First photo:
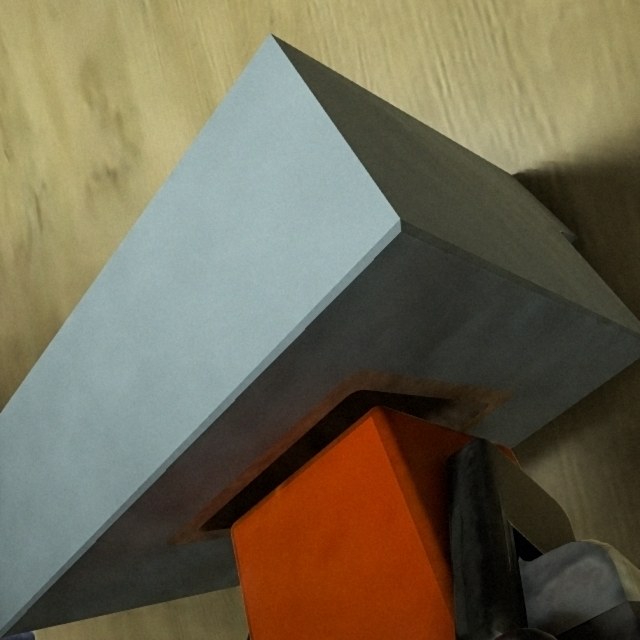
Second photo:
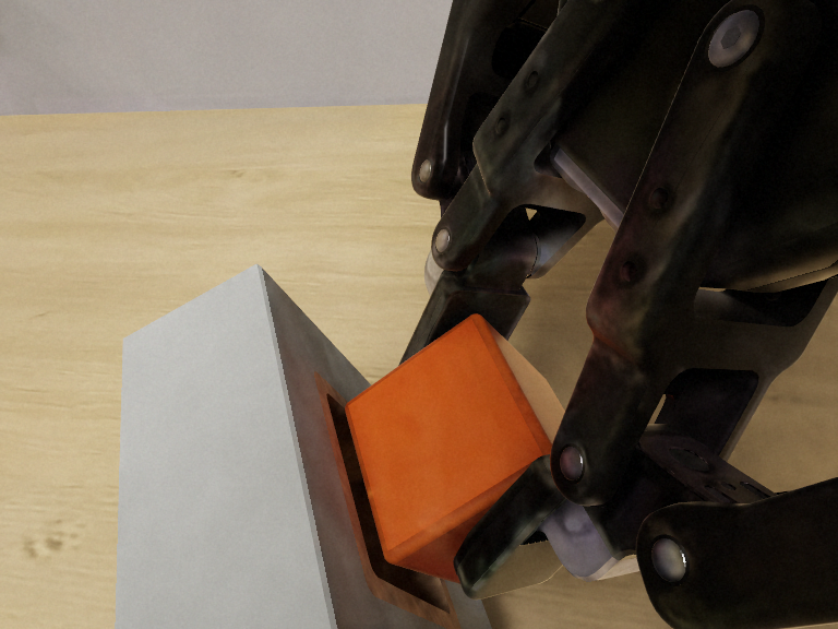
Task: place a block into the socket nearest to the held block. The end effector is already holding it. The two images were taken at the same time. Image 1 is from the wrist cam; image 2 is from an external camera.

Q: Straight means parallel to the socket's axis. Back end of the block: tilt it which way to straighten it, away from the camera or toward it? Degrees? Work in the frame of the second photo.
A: Away from the camera, 10°
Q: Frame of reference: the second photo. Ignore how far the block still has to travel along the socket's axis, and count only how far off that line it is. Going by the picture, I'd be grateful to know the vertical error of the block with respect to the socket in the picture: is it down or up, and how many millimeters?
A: Down, 1.0 mm
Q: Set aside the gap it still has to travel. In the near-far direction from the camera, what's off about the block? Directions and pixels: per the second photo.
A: It's too far from the camera.
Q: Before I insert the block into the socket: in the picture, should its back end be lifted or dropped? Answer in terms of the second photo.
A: Dropped
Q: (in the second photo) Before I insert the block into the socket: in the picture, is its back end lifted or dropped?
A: Lifted
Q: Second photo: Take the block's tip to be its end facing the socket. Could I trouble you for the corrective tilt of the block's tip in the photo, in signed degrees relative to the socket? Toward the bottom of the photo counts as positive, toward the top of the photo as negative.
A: -5°
